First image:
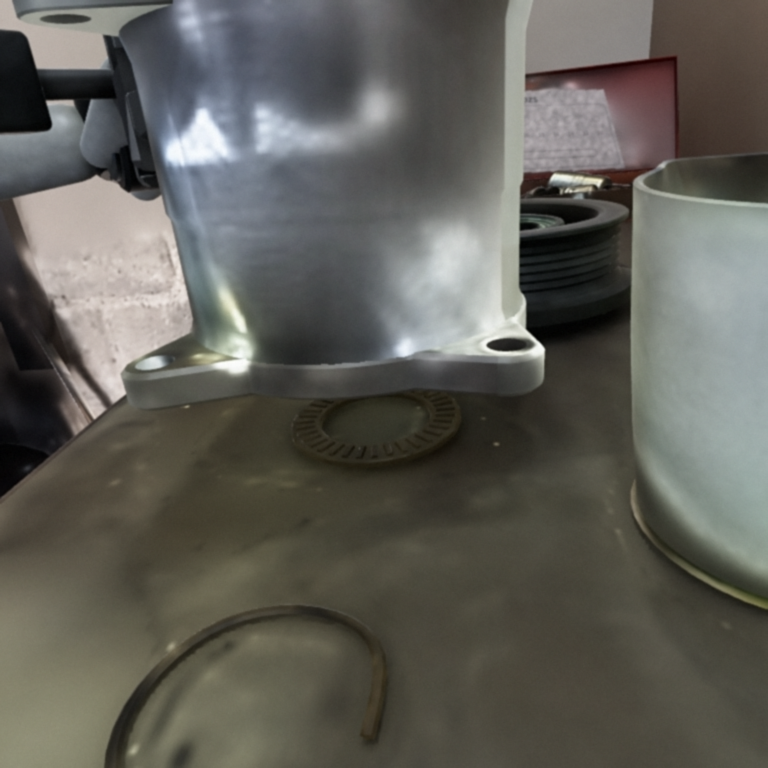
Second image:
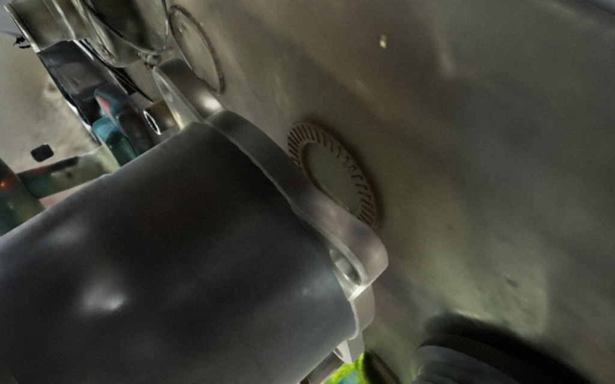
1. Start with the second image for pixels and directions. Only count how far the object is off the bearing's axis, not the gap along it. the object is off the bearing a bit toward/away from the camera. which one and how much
toward, 3.0 mm

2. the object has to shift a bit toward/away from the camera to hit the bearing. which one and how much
away, 3.0 mm

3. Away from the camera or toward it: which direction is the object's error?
Toward the camera.
